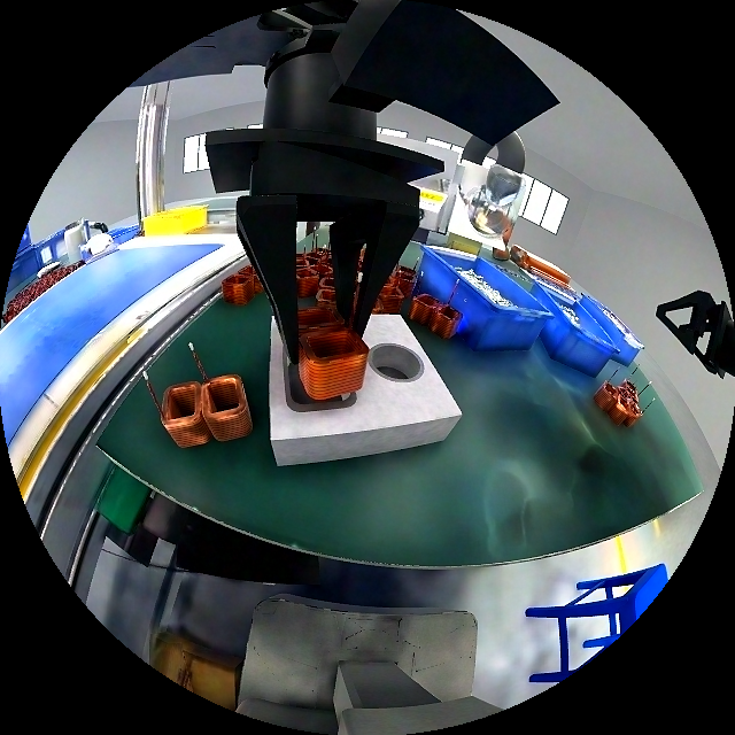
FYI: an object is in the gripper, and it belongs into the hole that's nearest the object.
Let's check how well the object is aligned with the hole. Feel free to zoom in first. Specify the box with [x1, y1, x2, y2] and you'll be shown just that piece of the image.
[180, 280, 410, 510]
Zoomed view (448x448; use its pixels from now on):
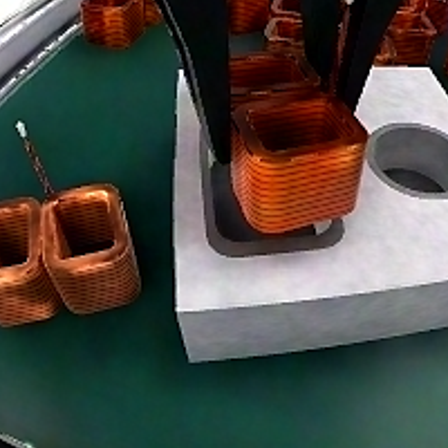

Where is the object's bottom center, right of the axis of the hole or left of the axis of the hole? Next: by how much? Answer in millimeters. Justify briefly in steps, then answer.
Bottom at (275, 162), hole at (263, 166)
Gap along the axis ≈ 4.4 mm
Pushed straight in, it lands at (274, 173)
Its miss has a component of 12.1 px right
Scale that way ≈ 3.39 px/mm
Offset = 12.1 / 3.39 = 3.6 mm
Final answer: right, 3.6 mm

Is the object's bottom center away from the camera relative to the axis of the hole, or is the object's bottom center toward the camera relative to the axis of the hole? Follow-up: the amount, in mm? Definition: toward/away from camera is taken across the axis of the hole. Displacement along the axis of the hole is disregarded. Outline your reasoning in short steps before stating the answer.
Bottom at (275, 162), hole at (263, 166)
Gap along the axis ≈ 4.4 mm
Pushed straight in, it lands at (274, 173)
Its miss has a component of 6.8 px toward the camera
Scale that way ≈ 2.33 px/mm
Offset = 6.8 / 2.33 = 2.9 mm
Final answer: toward, 2.9 mm

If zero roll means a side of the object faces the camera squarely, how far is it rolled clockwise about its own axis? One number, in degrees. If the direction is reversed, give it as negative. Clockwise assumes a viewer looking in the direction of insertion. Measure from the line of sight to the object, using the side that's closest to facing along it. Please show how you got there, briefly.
Across its bottom, its midline runs from (224, 172) to (324, 153)
Square to the camera, that would run from (222, 160) to (328, 164)
So it's rolled about 20° counterclockwise
Final answer: -20

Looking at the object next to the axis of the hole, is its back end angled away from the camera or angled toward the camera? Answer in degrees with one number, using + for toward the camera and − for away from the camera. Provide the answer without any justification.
-4

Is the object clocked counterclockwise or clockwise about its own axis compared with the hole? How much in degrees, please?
counterclockwise, 11°

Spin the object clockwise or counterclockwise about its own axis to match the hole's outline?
clockwise

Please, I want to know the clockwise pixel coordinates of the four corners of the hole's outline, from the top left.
(206, 112), (300, 109), (336, 234), (214, 244)

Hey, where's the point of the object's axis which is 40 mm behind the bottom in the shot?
(282, 32)

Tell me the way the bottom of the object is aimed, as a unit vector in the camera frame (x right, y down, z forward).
[-0.14, 0.78, 0.61]

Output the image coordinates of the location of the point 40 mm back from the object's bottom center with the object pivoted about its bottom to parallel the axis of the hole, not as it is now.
(286, 37)
